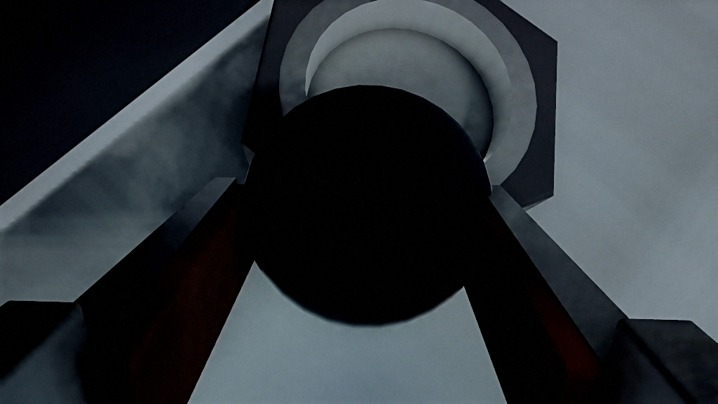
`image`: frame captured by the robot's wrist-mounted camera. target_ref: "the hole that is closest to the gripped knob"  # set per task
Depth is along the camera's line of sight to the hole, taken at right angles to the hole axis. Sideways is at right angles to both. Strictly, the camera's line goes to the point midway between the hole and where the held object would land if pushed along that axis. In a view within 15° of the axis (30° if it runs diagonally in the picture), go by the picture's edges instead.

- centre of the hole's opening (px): (411, 86)
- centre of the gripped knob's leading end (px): (366, 221)
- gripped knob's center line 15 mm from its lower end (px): (367, 199)
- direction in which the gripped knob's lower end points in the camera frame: [0.00, 0.29, 0.96]
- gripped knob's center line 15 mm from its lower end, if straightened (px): (376, 201)
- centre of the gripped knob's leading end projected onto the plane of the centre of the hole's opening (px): (363, 225)

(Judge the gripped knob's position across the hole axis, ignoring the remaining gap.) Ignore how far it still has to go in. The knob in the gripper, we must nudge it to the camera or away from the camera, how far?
Away from the camera, 35.7 mm.

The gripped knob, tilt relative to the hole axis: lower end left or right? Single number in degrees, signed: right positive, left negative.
+6
